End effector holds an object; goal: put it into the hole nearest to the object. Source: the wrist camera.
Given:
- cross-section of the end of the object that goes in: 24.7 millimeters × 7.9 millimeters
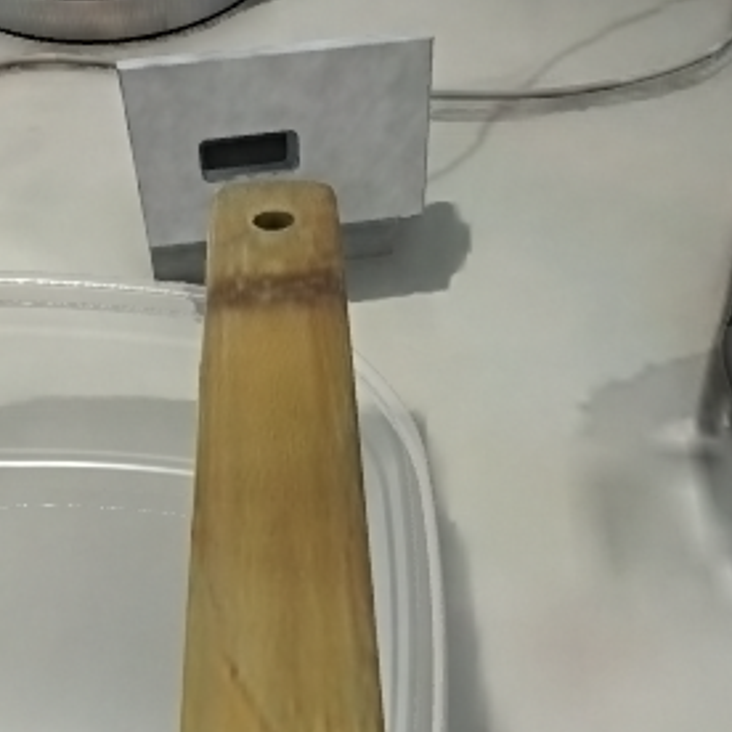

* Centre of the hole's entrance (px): (250, 157)
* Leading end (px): (273, 196)
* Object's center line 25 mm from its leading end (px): (274, 257)
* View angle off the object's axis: 23 deg
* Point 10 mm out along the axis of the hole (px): (255, 164)
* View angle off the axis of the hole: 12 deg
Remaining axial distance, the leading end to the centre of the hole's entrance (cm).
Can't tell exactly when looking along the axis: about 4.50 to 6.90 cm. A side view would settle it.
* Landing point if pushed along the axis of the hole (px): (235, 148)
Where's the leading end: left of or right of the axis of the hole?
Left
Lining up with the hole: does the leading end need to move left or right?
Right
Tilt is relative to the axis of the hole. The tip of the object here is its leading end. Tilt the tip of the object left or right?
Left
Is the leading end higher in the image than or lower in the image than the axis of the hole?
Higher
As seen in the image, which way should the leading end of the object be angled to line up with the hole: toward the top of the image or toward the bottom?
bottom
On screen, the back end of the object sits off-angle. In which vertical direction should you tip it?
Up
